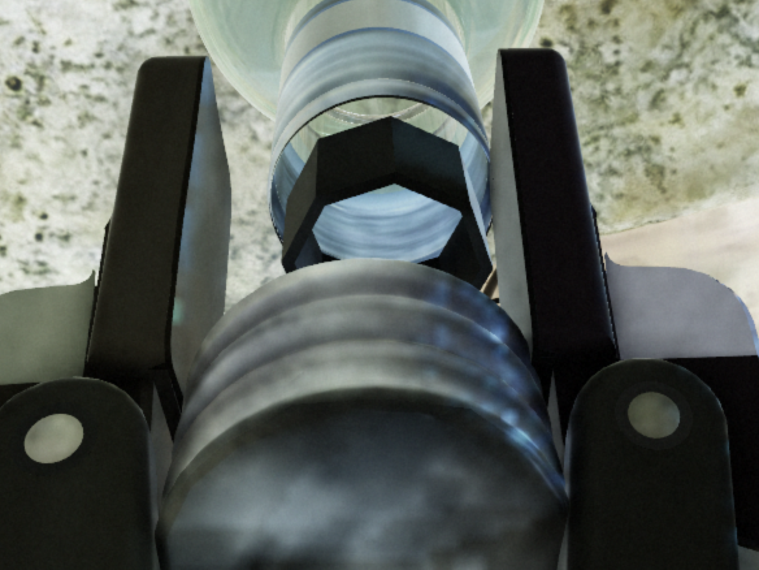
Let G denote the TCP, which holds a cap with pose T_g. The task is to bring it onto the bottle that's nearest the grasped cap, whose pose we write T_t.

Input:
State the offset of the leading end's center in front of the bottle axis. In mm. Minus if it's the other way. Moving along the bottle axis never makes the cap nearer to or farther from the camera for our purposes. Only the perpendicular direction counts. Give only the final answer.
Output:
8.0
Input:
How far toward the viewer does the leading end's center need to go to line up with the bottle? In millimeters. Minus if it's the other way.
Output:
-8.0
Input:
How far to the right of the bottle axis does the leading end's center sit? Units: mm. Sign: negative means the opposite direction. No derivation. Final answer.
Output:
-2.8
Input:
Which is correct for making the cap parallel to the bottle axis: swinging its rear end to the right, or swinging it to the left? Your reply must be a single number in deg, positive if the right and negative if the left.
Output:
0
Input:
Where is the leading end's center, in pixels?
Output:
(365, 403)
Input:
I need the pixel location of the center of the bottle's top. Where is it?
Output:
(388, 266)
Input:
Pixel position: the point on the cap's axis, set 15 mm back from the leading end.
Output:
(368, 534)
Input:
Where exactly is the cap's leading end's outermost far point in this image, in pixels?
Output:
(372, 533)
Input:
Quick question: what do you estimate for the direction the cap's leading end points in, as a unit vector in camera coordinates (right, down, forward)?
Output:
[-0.11, -0.47, 0.88]
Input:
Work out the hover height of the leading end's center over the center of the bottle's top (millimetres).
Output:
34.0 mm
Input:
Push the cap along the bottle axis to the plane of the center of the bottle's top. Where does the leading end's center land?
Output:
(360, 207)
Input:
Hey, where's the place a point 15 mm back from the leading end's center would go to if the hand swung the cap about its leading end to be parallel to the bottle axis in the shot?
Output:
(369, 536)
